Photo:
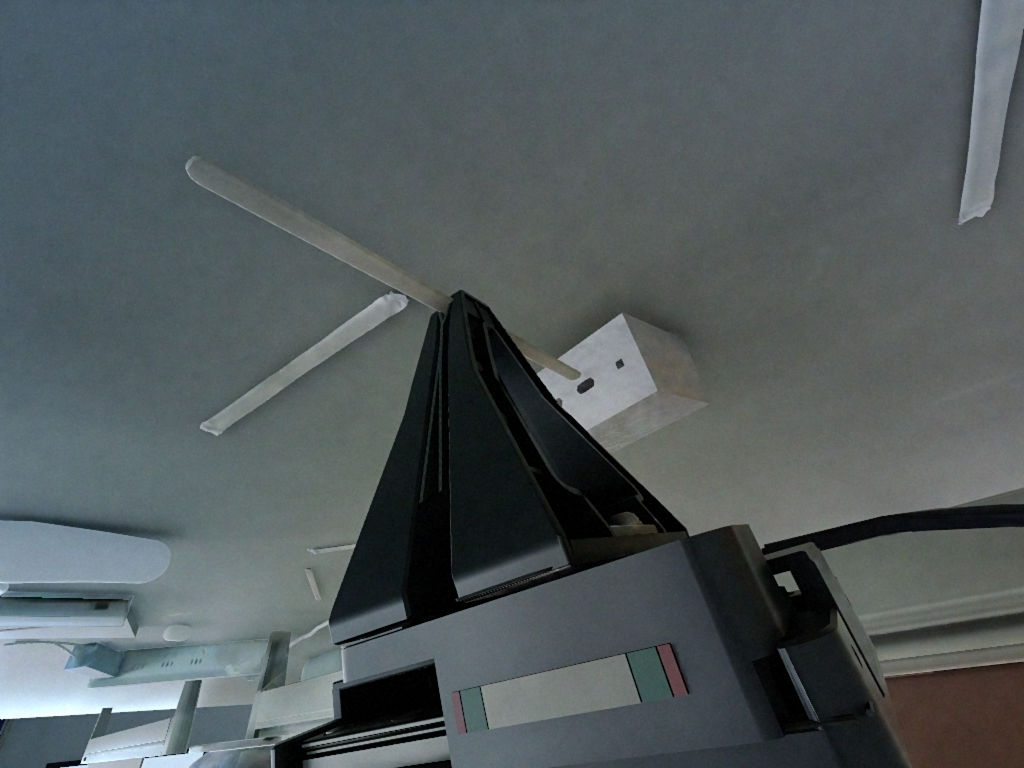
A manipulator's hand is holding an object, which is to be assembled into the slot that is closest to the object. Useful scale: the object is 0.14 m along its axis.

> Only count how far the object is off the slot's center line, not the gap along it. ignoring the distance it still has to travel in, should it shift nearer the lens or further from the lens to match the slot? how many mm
nearer the lens, 1.9 mm
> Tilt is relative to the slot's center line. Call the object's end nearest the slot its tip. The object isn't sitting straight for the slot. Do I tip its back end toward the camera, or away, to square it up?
Away
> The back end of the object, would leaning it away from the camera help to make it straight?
Yes
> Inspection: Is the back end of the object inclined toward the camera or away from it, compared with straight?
The back end is inclined 8° toward the camera.
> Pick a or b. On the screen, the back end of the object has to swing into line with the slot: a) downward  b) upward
a
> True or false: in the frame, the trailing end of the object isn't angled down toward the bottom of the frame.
True
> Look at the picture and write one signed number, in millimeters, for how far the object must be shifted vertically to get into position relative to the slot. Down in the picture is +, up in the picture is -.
+2.6 mm
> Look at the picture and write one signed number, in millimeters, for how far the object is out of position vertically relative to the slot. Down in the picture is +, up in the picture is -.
-2.6 mm
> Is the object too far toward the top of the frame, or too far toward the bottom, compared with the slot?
Too far toward the top
